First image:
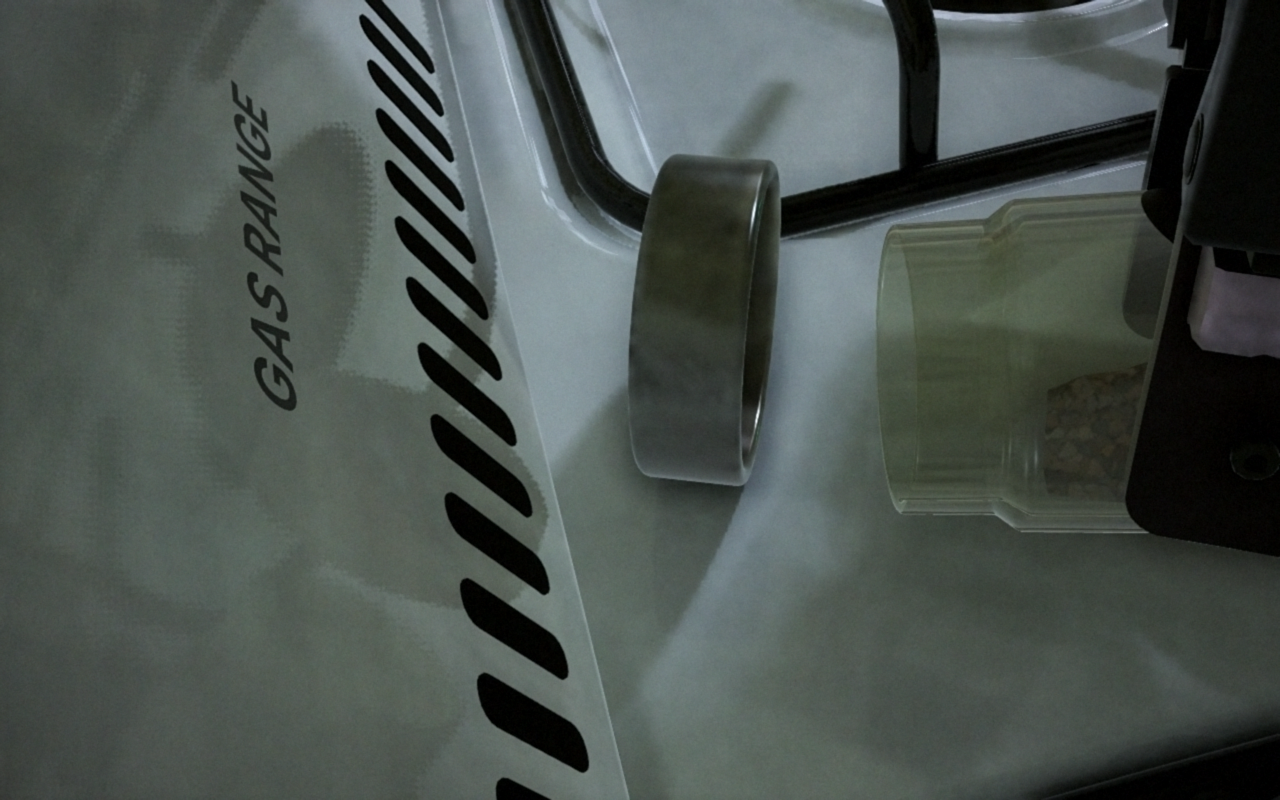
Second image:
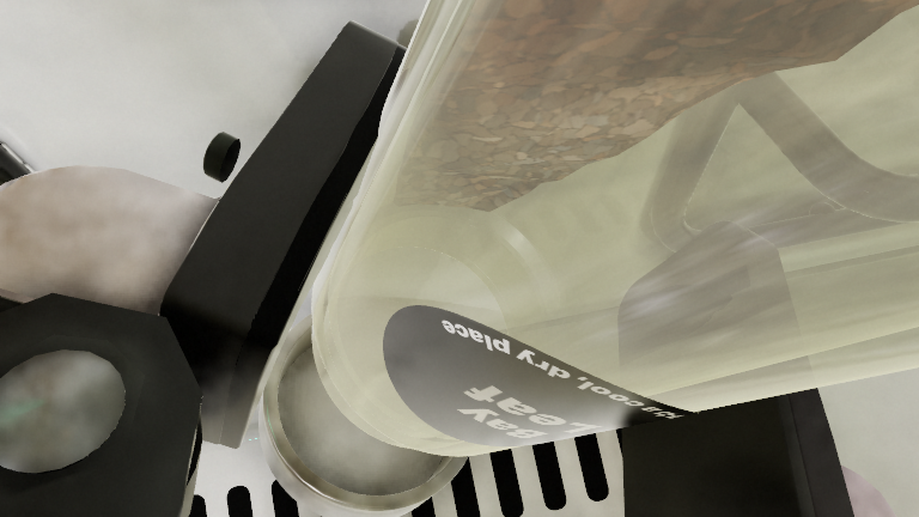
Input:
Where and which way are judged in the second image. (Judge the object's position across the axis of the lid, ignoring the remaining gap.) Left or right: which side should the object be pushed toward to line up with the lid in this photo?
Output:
left

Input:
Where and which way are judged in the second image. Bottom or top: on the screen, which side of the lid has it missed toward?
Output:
top

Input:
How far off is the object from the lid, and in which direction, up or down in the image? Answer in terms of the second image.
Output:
3.3 mm up

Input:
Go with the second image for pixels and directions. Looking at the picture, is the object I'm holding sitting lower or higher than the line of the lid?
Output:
higher

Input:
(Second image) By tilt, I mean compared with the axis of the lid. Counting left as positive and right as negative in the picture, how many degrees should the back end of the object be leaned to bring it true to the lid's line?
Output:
2°

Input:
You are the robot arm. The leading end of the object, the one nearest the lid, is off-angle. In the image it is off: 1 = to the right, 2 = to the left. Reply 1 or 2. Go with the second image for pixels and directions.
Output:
2

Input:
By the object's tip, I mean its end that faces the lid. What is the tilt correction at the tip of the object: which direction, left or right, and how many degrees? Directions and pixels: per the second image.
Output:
Right, 2°

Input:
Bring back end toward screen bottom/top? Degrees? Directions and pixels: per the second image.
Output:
Toward screen top, 11°

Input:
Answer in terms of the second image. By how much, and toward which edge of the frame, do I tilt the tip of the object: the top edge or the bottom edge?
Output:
11° toward the bottom edge

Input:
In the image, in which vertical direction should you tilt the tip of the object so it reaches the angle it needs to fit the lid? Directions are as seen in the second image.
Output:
Down
